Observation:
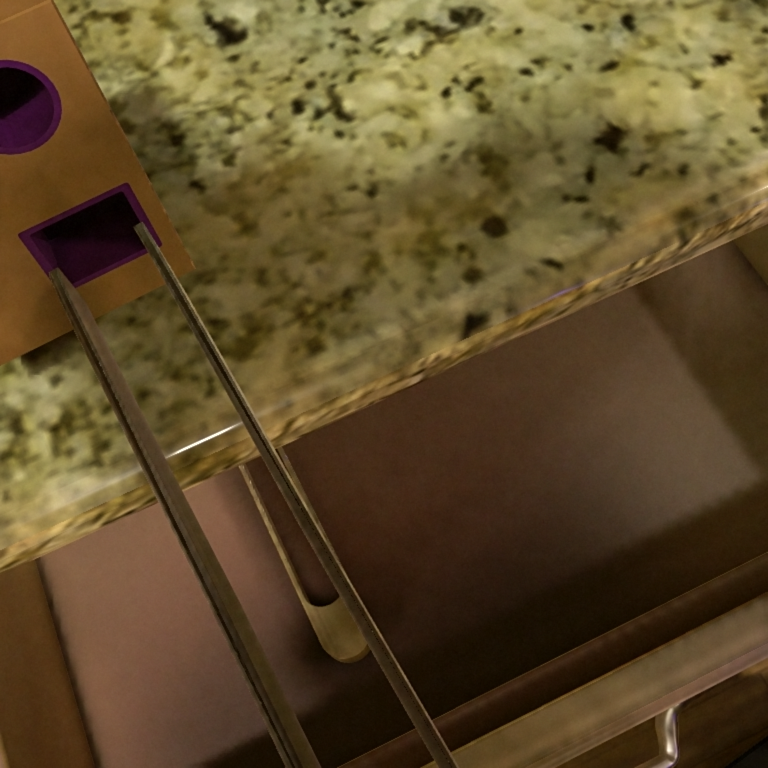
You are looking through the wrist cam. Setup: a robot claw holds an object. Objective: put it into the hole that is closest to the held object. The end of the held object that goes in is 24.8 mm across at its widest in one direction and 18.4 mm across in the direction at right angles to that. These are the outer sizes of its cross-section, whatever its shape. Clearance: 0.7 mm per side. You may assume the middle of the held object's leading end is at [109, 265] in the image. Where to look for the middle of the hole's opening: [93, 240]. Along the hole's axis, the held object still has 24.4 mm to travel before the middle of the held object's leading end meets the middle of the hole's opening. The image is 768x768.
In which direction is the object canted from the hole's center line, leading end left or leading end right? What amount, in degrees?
Left, 4°
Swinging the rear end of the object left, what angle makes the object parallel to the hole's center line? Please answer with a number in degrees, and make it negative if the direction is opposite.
4
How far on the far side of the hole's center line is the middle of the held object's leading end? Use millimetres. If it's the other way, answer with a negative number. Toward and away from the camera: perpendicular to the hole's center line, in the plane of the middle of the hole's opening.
-9.5
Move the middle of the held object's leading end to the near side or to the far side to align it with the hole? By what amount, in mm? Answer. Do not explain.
Far side, 9.5 mm
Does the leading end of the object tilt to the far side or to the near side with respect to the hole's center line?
Near side
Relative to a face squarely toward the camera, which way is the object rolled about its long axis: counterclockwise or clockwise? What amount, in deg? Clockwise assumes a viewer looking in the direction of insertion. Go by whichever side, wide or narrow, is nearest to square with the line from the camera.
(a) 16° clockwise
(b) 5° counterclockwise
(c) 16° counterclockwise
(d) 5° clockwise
b
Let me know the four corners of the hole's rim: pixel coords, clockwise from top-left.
[28, 235], [122, 190], [153, 244], [66, 287]
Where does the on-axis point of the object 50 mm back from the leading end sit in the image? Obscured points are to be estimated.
[190, 418]
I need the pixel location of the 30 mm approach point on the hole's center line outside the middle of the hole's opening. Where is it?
[122, 309]
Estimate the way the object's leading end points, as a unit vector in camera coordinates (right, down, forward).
[-0.50, -0.72, 0.48]
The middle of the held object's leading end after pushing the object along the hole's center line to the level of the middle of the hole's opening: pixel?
[85, 210]
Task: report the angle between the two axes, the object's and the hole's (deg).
8°
